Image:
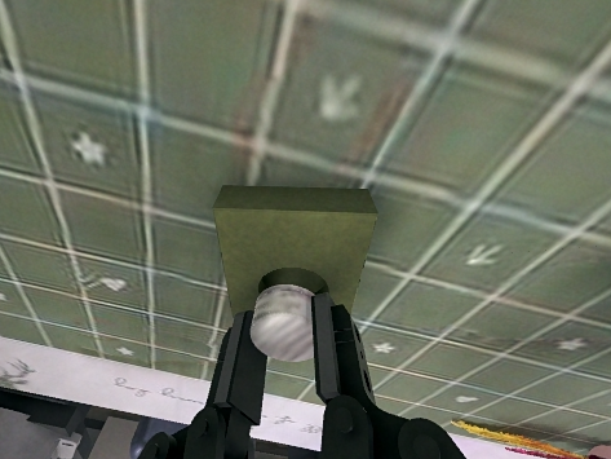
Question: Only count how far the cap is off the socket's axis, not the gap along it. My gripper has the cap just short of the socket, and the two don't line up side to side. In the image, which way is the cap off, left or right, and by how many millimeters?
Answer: Left, 2 mm
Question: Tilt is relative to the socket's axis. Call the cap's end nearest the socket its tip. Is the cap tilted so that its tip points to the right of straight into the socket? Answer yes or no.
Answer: yes
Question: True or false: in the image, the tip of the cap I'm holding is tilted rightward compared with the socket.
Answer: True
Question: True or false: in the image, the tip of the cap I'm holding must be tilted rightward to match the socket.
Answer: False
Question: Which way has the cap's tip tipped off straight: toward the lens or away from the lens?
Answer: Away from the lens, by 6.5°.
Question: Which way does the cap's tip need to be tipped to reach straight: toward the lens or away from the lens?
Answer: Toward the lens, by 6.5°.
